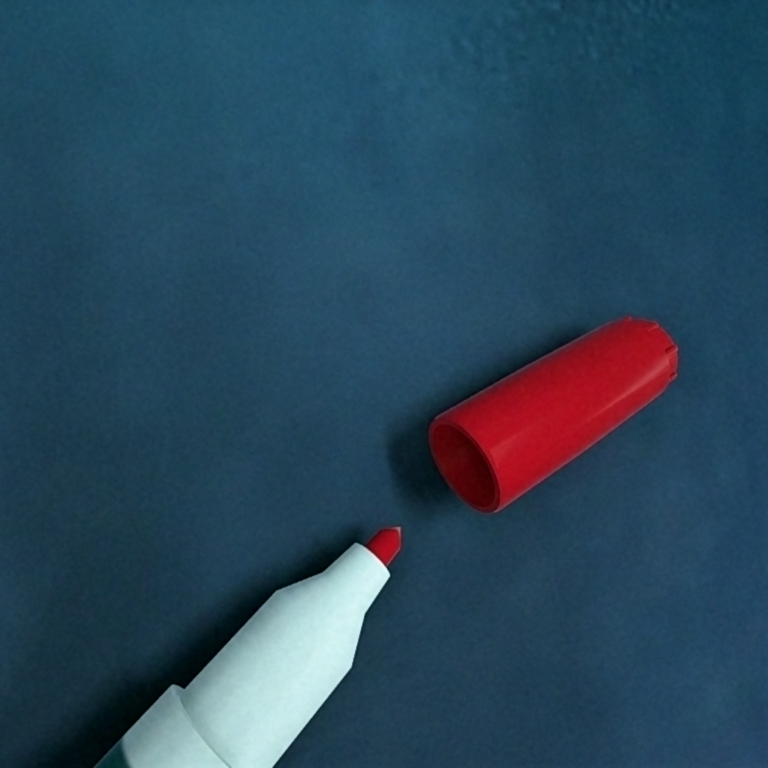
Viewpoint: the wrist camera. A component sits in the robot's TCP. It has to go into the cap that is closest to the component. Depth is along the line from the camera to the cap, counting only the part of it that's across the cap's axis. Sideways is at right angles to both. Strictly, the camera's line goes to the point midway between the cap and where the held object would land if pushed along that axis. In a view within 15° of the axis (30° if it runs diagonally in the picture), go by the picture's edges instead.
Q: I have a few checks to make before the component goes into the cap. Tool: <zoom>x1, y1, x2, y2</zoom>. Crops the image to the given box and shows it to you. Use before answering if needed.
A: <zoom>190, 280, 630, 720</zoom>
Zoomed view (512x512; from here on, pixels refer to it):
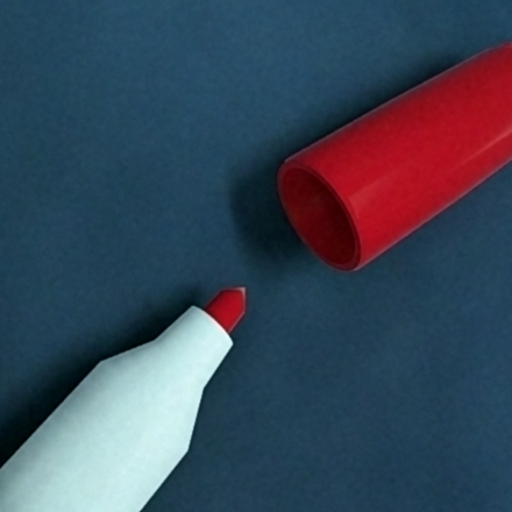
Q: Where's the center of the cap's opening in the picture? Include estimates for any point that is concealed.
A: (316, 216)
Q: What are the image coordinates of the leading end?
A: (244, 287)
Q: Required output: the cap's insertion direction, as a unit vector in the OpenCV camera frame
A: [0.82, -0.42, 0.40]
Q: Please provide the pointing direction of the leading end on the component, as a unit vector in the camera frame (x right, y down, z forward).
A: [0.65, -0.62, 0.44]
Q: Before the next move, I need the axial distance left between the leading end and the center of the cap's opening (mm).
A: 12.3 mm
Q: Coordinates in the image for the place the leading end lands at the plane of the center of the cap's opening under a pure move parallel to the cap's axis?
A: (317, 239)
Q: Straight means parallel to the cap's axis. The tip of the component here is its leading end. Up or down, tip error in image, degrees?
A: Up 15°
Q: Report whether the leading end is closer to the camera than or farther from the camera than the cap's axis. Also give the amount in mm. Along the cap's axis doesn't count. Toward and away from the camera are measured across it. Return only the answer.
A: farther, 3.8 mm
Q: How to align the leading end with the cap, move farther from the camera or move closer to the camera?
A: closer
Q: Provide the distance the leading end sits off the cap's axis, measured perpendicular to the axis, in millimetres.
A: 4.6 mm
